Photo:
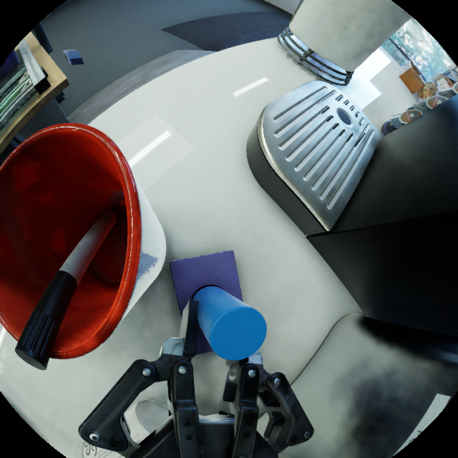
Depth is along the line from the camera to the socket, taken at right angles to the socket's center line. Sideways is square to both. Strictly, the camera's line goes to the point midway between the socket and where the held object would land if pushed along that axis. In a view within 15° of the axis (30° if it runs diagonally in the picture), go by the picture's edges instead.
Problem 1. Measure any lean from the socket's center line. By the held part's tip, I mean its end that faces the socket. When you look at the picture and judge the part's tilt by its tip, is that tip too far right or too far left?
The tip is too far left.
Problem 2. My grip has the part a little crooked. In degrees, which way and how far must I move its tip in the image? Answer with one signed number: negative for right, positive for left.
-5°
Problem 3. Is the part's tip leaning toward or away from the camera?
It's leaning toward the camera.
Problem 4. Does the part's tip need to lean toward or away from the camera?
It needs to lean away from the camera.
